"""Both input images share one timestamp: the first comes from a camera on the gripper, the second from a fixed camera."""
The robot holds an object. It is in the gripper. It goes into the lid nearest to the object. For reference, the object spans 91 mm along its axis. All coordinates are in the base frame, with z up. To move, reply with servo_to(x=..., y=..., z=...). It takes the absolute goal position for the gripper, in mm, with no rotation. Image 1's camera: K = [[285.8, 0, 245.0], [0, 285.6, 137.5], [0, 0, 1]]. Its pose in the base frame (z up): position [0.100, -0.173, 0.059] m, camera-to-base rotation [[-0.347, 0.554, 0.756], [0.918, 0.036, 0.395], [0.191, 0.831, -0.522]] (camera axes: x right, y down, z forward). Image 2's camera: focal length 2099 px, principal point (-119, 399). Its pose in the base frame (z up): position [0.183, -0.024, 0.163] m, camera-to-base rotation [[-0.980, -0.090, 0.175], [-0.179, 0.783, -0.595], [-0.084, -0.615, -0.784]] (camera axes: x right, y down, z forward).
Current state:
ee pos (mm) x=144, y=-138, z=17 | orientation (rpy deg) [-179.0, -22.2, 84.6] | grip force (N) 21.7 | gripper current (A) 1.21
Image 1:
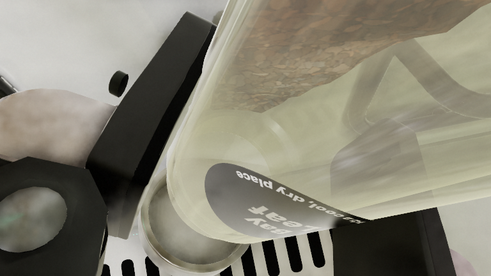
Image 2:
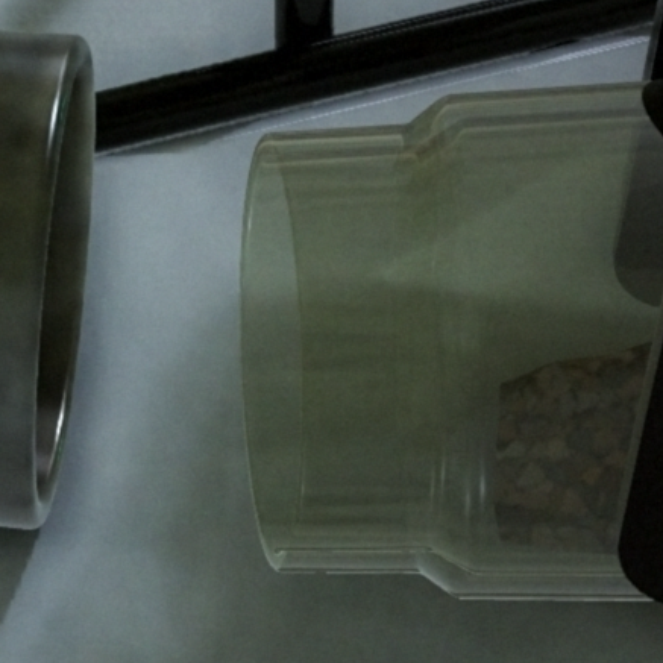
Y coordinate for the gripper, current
-138
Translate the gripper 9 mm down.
servo_to(x=144, y=-138, z=8)
